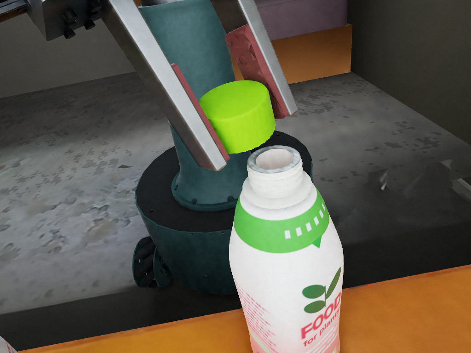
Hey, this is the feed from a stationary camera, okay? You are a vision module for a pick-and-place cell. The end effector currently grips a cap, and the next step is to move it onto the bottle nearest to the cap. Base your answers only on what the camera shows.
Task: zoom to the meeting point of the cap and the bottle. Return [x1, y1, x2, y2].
[150, 50, 340, 240]
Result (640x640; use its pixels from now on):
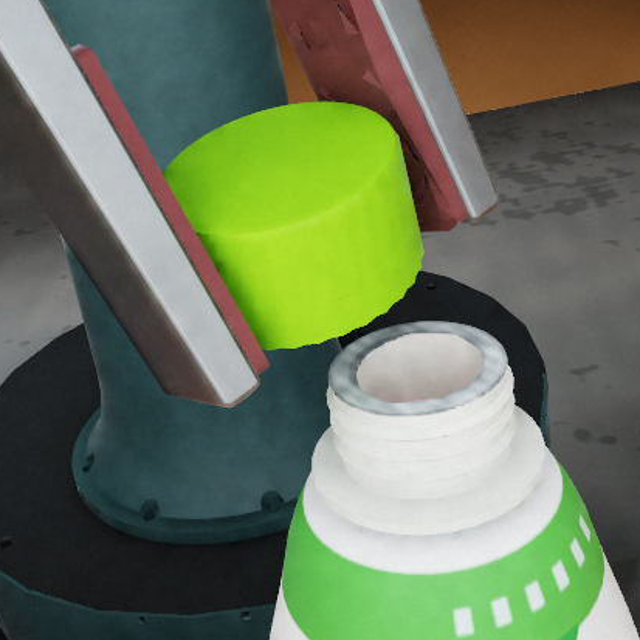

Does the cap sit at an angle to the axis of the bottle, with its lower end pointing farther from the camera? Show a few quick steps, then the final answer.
If it were straight, the cap would be seen about 65° from end-on
It's seen about 57° from end-on
Its upper end leans 65 - 57 = 8° closer to the camera, so its lower end points farther from the camera
=> yes

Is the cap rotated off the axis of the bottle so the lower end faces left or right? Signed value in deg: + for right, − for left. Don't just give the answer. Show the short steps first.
Lower end at (303, 271)
10 mm back along its center line: (285, 206)
If it were straight, that would be at (291, 199)
The difference has a component of 6.4 px left
At about 8.02 px/mm, that's 6.4 / 8.02 = 0.8 mm
Its upper end leans asin(0.8 / 10) = 5° that way, so its lower end points right
=> 5

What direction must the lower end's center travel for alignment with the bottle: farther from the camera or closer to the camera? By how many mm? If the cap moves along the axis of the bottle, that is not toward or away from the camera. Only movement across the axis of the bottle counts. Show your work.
Lower end at (303, 271), bottle at (416, 365)
Gap along the axis ≈ 18.0 mm
Pushed straight on, it lands at (323, 387)
Its miss has a component of 8.3 px closer to the camera
Scale that way ≈ 3.72 px/mm
Offset = 8.3 / 3.72 = 2.2 mm
=> farther, 2.2 mm
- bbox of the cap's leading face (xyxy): [188, 203, 424, 349]
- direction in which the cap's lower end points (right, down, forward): [0.24, 0.71, 0.66]
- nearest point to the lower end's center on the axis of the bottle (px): (403, 248)
